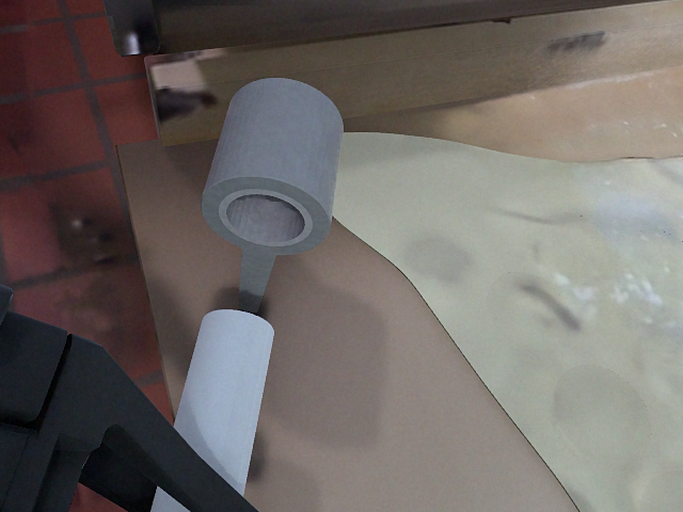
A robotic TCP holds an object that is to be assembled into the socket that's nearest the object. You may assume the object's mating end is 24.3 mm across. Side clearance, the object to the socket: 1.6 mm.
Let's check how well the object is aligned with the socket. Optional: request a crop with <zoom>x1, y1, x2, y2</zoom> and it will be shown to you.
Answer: <zoom>20, 122, 410, 512</zoom>
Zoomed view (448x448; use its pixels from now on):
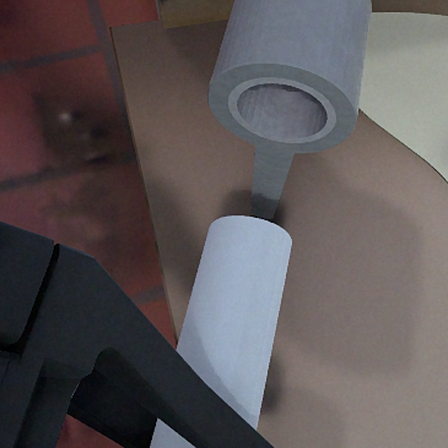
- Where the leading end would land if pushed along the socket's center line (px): [272, 138]
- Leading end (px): [251, 234]
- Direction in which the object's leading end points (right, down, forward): [0.10, -0.83, 0.55]
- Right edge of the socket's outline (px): [326, 122]
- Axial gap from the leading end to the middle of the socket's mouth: 34.7 mm
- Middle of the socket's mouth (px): [282, 112]
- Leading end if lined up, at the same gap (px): [260, 213]
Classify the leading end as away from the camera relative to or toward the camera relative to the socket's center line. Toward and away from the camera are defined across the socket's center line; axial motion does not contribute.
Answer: Away
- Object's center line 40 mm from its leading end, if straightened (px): [221, 373]
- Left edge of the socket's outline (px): [236, 102]
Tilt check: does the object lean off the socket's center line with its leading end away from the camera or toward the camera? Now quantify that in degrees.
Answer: 0 deg
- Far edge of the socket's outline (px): [276, 136]
